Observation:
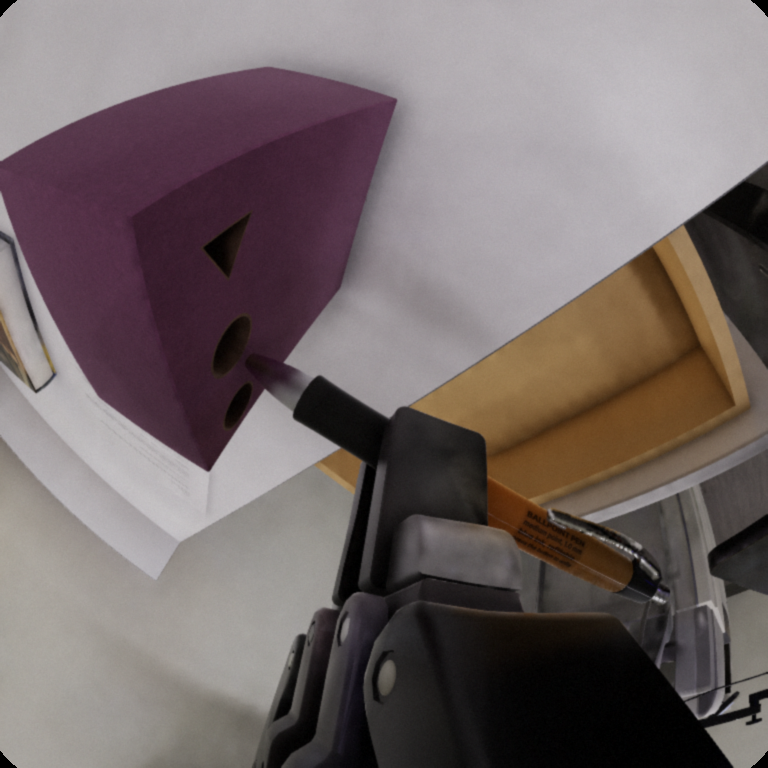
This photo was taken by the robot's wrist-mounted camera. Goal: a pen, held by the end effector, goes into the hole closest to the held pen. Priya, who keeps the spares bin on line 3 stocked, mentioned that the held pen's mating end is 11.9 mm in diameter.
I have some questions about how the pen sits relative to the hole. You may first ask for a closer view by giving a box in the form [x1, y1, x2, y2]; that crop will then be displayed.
[100, 170, 410, 480]
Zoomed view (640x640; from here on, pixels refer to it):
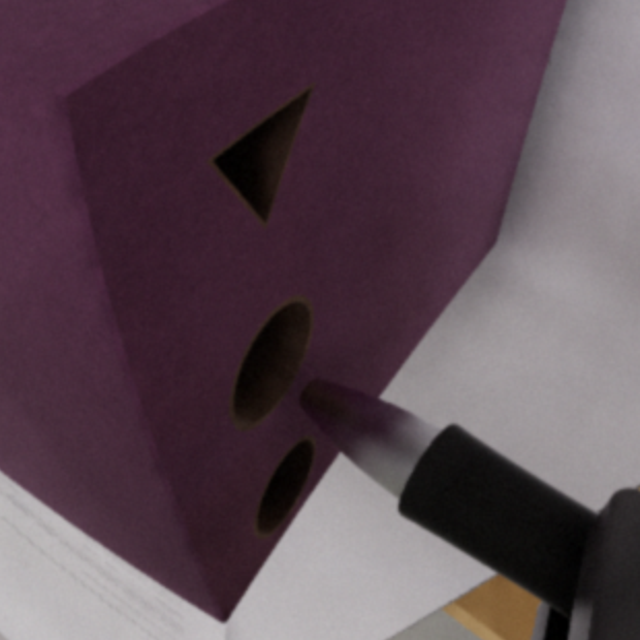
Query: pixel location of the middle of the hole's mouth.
(273, 363)
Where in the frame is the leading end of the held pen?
(307, 391)
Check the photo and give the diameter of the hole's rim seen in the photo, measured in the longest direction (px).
135 px
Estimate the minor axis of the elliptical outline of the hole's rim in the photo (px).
51 px
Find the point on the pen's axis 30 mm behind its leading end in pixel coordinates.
(527, 530)
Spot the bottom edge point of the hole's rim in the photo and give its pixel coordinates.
(243, 424)
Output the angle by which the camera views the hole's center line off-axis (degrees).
67°
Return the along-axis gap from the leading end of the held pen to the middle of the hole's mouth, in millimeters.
2 mm
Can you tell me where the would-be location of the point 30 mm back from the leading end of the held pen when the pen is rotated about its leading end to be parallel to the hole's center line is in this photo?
(539, 509)
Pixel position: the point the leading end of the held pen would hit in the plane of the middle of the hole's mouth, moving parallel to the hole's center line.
(295, 384)
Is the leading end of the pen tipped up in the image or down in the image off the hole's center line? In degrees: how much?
Up, 5°
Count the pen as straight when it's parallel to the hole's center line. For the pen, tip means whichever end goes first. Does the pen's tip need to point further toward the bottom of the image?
Yes
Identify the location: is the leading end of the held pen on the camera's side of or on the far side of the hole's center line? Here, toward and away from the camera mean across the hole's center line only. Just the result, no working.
Far side
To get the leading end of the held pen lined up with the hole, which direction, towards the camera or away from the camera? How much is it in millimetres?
Towards, 9 mm
